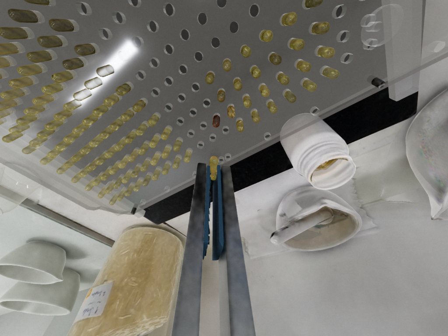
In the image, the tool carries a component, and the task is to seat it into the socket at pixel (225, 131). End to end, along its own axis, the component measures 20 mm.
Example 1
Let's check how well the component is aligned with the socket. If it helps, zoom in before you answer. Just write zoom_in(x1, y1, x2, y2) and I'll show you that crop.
zoom_in(170, 120, 270, 220)
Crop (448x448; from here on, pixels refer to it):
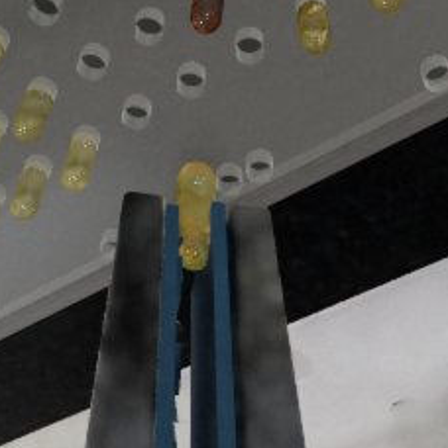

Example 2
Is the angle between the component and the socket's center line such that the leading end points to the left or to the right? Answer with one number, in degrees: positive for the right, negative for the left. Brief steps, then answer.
Leading end at [197, 166]
10 mm back along its center line: [195, 215]
If it were straight, that would be at [194, 205]
The difference has a component of 1.3 px to the right
At about 6.68 px/mm, that's 1.3 / 6.68 = 0.2 mm
Its rear end leans asin(0.2 / 10) = 1° that way, so its leading end points to the left
=> -1

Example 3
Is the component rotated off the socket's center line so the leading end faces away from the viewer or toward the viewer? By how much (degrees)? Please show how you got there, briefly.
Leading end at [197, 166]
10 mm back along its center line: [195, 215]
If it were straight, that would be at [194, 205]
The difference has a component of 10.9 px away from the viewer
At about 5.16 px/mm, that's 10.9 / 5.16 = 2.1 mm
Its rear end leans asin(2.1 / 10) = 12° that way, so its leading end points toward the viewer
=> Toward, 12°

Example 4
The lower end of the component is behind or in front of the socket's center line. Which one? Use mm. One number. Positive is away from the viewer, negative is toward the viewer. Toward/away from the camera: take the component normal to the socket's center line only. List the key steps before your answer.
Leading end at [197, 166], socket at [249, 51]
Gap along the axis ≈ 49.4 mm
Pushed straight in, it lands at [208, 28]
Its miss has a component of 20.8 px toward the viewer
Scale that way ≈ 4.33 px/mm
Offset = 20.8 / 4.33 = 4.8 mm
=> -4.8
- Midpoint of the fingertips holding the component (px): [189, 248]
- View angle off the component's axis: 48°
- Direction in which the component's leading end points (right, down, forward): [-0.01, -0.78, 0.62]
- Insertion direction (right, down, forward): [0.00, -0.63, 0.77]
